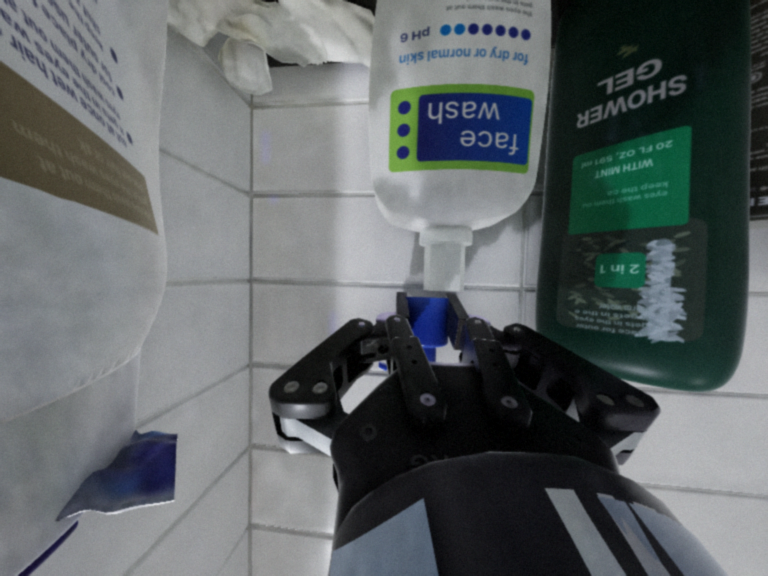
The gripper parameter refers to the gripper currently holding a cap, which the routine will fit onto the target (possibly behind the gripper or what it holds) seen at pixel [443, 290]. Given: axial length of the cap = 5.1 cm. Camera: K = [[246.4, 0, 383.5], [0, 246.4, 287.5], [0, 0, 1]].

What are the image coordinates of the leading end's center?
[426, 297]
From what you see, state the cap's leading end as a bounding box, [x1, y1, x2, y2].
[404, 296, 449, 297]
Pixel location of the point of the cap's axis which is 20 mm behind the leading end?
[425, 326]
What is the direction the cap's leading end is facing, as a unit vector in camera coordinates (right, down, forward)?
[0.03, -1.00, 0.04]
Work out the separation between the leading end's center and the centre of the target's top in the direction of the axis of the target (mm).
5.4
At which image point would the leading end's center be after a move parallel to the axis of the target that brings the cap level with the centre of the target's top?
[426, 289]
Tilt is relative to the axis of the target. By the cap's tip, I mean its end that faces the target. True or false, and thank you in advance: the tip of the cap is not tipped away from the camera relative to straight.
False
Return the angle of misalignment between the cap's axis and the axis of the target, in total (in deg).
5
